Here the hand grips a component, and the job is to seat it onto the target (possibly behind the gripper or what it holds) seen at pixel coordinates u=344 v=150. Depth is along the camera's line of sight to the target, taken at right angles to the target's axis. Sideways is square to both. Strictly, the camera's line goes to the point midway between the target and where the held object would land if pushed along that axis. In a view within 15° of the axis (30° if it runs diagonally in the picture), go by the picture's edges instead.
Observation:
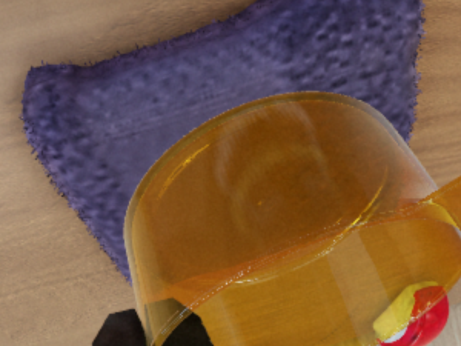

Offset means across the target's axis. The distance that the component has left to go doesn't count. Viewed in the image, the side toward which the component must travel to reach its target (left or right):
Right
